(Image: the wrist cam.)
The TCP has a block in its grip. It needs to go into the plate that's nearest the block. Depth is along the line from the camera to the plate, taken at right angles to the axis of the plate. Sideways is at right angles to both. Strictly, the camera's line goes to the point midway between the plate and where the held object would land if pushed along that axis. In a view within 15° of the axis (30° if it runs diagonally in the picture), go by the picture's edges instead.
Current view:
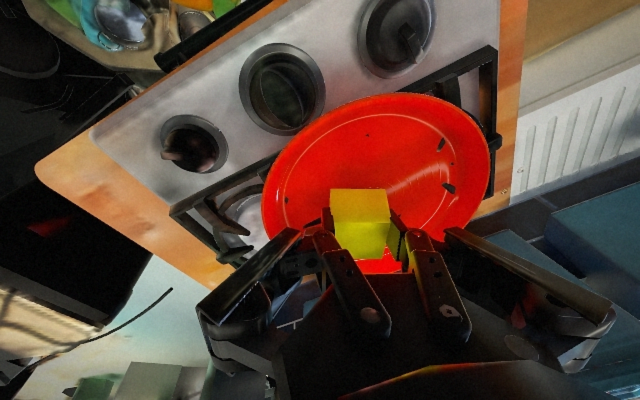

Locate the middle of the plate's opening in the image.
x=375, y=213
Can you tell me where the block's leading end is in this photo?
x=355, y=209
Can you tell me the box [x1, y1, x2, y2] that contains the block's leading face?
[328, 188, 385, 227]
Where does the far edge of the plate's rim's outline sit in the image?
x=396, y=270
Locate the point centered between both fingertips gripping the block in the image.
x=356, y=218
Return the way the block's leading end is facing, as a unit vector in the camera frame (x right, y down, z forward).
[0.00, -0.62, 0.79]
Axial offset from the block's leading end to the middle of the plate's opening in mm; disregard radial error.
3.0 mm
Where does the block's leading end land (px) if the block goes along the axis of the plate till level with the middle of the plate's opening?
x=354, y=206
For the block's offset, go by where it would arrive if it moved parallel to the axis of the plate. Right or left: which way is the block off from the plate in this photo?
It's off to the left.
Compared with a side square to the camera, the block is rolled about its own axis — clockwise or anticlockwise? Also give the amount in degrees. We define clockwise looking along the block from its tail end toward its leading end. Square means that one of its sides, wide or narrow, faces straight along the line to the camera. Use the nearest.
Clockwise, 14°
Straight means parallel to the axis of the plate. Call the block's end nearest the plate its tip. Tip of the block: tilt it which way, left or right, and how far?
6° to the left
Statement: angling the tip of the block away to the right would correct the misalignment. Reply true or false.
false
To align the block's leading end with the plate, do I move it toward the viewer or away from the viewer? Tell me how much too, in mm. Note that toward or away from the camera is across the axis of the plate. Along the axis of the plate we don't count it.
Away, 15.7 mm
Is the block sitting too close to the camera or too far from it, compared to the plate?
Too close
